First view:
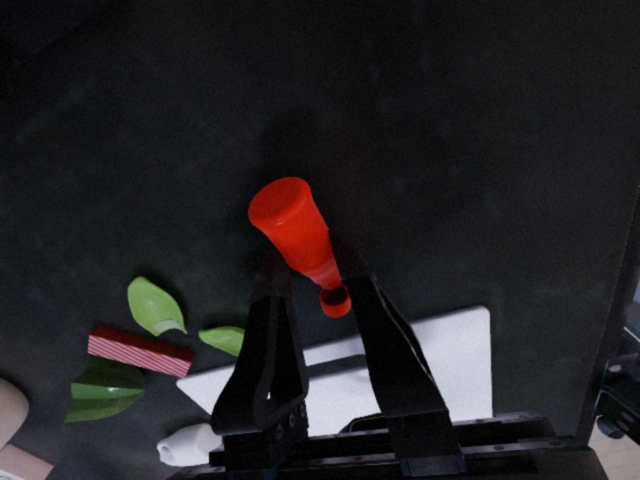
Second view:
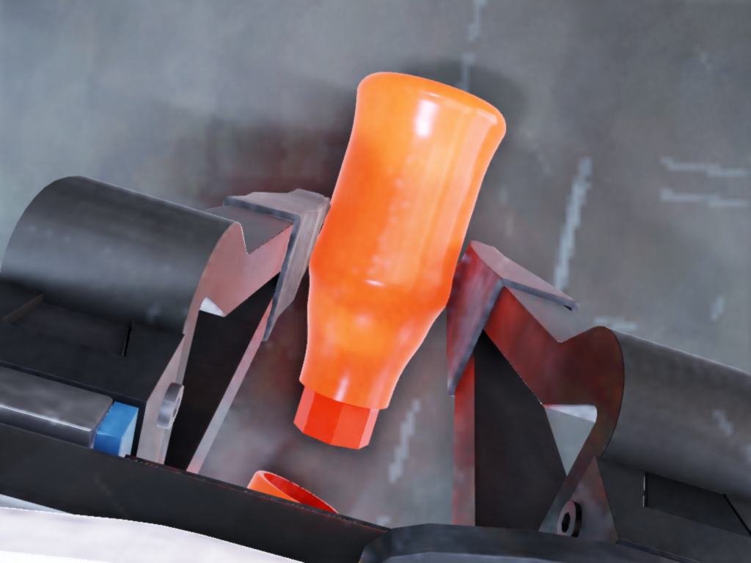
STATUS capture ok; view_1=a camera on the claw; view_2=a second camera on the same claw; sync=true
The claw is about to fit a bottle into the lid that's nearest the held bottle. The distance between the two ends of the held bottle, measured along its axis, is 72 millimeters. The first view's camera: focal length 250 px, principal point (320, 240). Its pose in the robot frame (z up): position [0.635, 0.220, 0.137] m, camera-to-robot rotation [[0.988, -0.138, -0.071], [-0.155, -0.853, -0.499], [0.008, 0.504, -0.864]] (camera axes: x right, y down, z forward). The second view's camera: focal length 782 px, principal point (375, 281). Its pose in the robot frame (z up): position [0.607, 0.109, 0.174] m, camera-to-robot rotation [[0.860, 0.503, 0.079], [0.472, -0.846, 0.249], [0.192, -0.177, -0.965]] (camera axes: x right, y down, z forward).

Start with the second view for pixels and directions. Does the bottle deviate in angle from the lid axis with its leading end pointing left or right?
right

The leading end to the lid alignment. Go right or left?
right

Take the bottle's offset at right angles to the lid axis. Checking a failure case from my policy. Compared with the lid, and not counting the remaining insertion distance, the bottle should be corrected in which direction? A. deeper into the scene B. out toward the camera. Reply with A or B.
B

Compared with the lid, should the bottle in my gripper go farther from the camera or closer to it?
It should go closer to the camera.

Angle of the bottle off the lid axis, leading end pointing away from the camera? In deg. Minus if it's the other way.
12
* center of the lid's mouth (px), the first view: (334, 294)
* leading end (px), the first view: (330, 279)
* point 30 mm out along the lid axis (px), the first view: (328, 261)
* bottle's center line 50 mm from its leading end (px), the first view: (296, 228)
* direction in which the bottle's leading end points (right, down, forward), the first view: [0.37, 0.61, 0.70]
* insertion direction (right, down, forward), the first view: [0.15, 0.78, 0.60]
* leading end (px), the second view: (330, 433)
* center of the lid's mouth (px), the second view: (301, 495)
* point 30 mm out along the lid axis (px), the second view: (374, 364)
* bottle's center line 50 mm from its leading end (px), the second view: (404, 198)
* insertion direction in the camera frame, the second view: [-0.49, 0.86, -0.13]
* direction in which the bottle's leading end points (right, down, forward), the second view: [-0.30, 0.95, 0.07]
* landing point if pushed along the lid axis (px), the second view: (298, 492)
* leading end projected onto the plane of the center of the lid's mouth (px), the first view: (333, 292)
